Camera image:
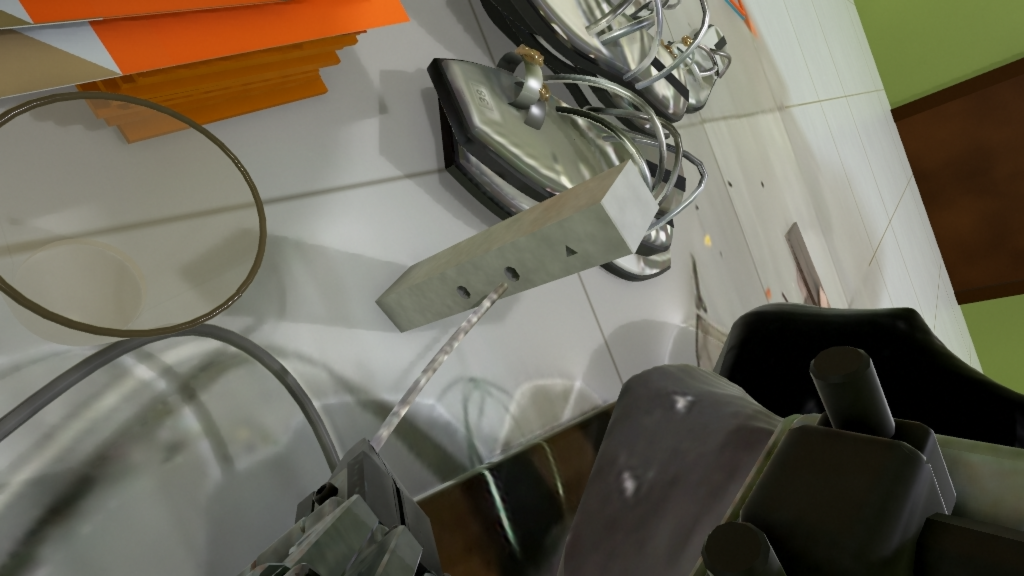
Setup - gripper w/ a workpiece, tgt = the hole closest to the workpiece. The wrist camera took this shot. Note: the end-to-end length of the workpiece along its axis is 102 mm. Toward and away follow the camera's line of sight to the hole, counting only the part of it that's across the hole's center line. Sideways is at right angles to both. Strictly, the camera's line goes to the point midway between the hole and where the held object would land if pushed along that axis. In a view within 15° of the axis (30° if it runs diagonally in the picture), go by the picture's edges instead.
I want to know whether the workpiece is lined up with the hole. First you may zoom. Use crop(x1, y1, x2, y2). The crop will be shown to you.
crop(450, 230, 560, 340)
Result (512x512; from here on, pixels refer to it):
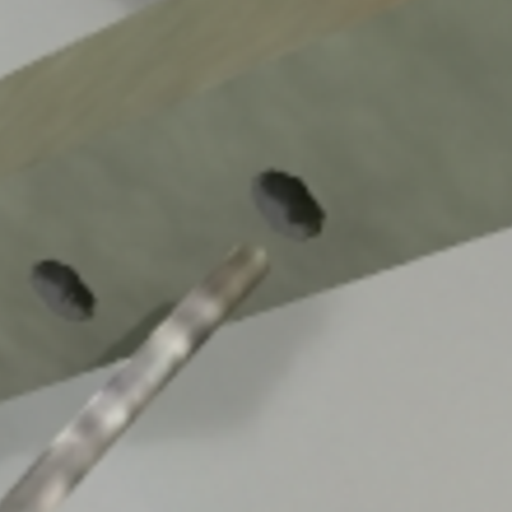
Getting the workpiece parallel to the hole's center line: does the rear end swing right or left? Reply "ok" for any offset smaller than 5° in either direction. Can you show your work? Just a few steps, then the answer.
Leading end at x=253, y=257
20 mm back along its center line: x=142, y=401
If it were straight, that would be at x=143, y=399
The difference has a component of 0.0 px right
At about 12.03 px/mm, that's 0.0 / 12.03 = 0.0 mm
Its rear end leans asin(0.0 / 20) = 0° that way
So: ok
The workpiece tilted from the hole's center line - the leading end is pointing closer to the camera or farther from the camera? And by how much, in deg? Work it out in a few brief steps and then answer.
If it were straight, the workpiece would be seen about 48° from end-on
It's seen about 49° from end-on
Its rear end leans 49 - 48 = 1° farther from the camera, so its leading end points closer to the camera
So: 1° closer
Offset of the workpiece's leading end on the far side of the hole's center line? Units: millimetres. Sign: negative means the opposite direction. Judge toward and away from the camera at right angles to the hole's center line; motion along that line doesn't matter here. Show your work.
Leading end at x=253, y=257, hole at x=286, y=205
Gap along the axis ≈ 10.0 mm
Pushed straight in, it lands at x=303, y=192
Its miss has a component of 20.0 px closer to the camera
Scale that way ≈ 7.5 px/mm
Offset = 20.0 / 7.5 = 2.7 mm
So: -2.7
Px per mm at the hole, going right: 10.9
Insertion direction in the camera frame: [0.45, -0.59, 0.67]
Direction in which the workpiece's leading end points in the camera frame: [0.45, -0.60, 0.66]
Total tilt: 1°
